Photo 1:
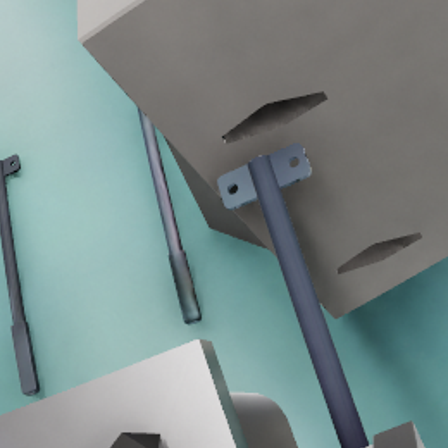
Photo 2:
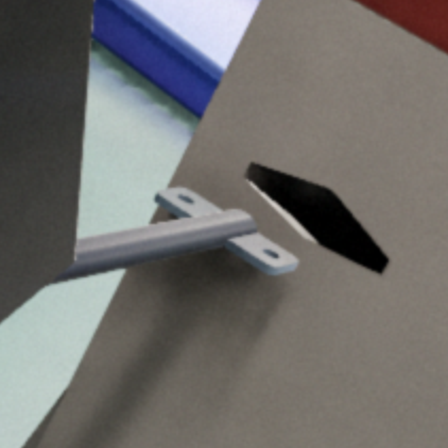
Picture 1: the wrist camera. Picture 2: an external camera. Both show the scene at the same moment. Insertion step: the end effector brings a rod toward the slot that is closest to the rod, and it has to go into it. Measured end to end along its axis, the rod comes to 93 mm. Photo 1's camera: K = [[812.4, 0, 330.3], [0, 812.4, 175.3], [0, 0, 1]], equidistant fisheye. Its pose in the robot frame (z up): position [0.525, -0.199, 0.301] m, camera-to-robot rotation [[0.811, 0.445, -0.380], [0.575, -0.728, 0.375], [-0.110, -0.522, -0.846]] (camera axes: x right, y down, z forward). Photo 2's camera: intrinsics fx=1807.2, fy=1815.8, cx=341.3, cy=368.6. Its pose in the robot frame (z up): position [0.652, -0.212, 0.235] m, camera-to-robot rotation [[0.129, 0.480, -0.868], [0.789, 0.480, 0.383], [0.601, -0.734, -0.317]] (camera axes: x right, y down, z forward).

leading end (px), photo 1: (257, 160)
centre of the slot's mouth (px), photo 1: (273, 116)
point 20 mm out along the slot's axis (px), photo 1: (297, 182)
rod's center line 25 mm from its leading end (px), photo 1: (296, 275)
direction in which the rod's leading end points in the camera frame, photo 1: [-0.32, -0.84, 0.45]
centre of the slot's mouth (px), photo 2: (317, 213)
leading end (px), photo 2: (241, 224)
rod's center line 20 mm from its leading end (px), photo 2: (156, 242)
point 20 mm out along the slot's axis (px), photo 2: (279, 180)
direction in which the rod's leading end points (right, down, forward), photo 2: [0.42, -0.17, 0.89]
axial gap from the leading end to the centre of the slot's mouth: 2.4 mm
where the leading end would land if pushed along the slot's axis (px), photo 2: (246, 228)
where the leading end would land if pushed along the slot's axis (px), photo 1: (255, 152)

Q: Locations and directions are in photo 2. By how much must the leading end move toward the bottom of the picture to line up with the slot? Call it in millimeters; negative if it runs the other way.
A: -1.5

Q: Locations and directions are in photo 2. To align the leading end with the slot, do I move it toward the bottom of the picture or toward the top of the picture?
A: up

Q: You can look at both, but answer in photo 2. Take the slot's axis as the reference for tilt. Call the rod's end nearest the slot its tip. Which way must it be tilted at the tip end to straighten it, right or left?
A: left

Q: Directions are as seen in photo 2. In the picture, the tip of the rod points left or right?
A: right

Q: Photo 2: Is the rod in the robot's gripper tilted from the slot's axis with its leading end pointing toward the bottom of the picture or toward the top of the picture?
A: up

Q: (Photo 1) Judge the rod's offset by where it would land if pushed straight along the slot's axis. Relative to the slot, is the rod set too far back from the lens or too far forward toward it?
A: Too far back from the lens, 7.1 mm.

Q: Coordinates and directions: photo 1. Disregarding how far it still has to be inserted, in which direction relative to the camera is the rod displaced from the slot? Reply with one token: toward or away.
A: away
